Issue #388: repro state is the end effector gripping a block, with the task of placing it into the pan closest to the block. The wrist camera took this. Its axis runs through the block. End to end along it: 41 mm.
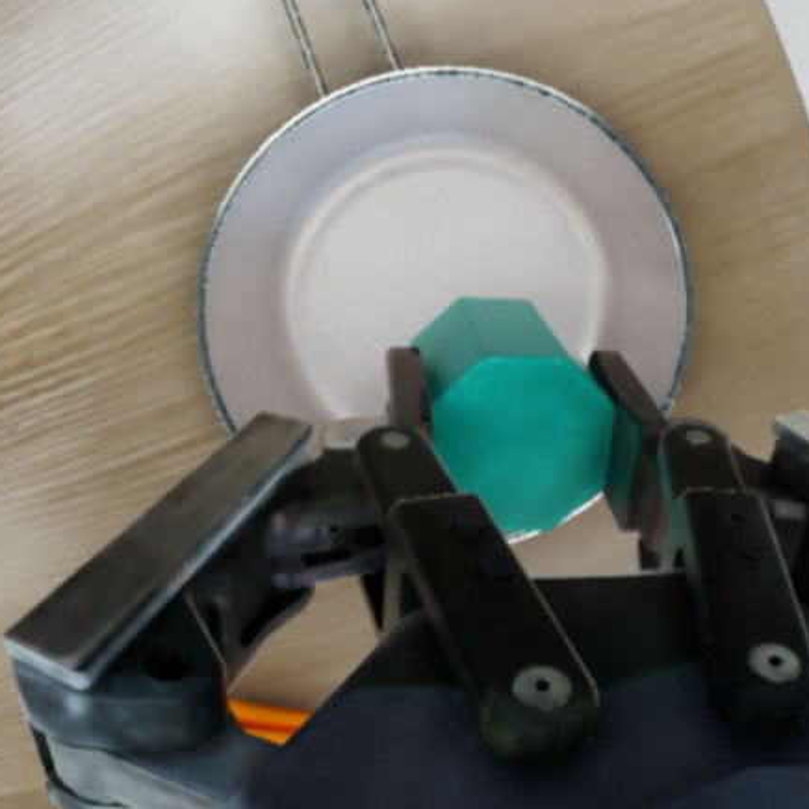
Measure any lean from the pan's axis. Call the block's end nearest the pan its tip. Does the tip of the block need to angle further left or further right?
Further right
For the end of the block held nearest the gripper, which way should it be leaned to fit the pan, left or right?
left
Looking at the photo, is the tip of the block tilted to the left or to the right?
To the left.
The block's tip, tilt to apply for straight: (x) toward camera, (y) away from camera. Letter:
y
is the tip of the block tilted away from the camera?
no
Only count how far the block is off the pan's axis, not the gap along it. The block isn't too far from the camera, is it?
Yes, it is.
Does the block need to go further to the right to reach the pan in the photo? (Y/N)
N
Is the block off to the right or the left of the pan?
It's off to the right.
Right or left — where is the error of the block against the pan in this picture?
Right
